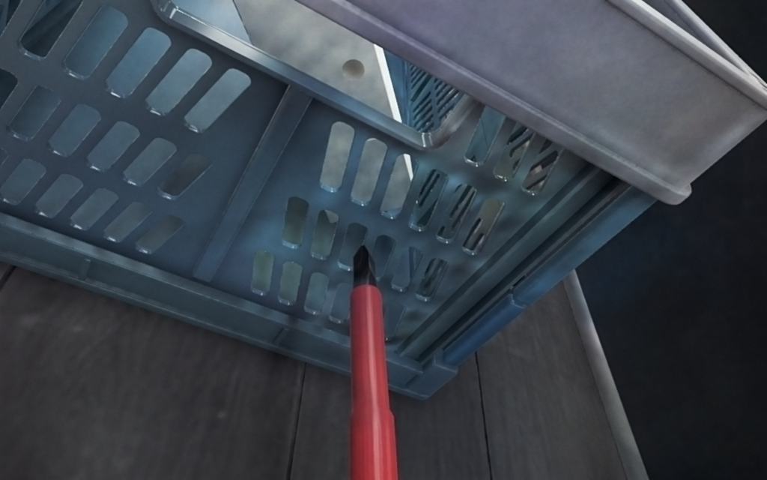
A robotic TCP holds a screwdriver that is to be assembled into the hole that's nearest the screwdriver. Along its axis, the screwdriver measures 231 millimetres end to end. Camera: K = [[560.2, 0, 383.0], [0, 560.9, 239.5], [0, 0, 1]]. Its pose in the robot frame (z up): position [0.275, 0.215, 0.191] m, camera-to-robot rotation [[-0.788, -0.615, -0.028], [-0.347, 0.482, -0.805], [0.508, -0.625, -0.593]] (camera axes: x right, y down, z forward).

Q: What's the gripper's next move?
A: Shift the screwdriver 2.2 mm closer to the camera. Then guide it straight in.
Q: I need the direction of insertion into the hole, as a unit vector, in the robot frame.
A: [0.47, -0.88, 0.00]
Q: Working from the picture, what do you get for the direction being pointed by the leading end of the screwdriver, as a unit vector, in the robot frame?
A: [0.47, -0.88, 0.01]
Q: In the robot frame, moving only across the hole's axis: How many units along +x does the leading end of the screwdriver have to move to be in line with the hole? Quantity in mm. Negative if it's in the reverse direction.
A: 0.9
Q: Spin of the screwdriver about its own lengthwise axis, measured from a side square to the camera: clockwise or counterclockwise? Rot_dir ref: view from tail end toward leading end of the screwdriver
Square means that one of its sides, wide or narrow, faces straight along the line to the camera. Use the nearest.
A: counterclockwise
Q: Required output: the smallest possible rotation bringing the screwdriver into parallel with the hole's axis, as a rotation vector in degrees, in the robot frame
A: [1, 0, 0]
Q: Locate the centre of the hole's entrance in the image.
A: (353, 70)
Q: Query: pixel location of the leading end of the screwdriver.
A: (363, 246)
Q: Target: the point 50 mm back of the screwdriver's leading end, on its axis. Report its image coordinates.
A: (371, 436)
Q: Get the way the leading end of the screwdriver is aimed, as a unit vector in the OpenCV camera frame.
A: [-0.06, -0.72, 0.69]
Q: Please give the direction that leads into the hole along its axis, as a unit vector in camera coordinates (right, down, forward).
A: [-0.07, -0.72, 0.69]
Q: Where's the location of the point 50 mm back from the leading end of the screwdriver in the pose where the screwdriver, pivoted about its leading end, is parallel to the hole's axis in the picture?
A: (374, 435)
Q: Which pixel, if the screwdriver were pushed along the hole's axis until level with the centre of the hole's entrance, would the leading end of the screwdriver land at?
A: (353, 75)
